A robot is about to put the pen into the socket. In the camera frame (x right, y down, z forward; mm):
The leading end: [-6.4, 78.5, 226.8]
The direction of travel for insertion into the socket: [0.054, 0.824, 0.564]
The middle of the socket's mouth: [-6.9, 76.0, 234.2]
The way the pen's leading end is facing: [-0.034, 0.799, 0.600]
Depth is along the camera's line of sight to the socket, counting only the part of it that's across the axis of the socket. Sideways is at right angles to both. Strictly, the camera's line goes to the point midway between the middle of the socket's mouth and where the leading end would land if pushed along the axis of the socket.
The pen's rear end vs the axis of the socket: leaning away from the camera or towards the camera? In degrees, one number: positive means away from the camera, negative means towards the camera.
-3
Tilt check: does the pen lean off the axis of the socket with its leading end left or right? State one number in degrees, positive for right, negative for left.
-5
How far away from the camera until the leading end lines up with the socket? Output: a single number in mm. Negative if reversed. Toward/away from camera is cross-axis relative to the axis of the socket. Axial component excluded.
+7.6
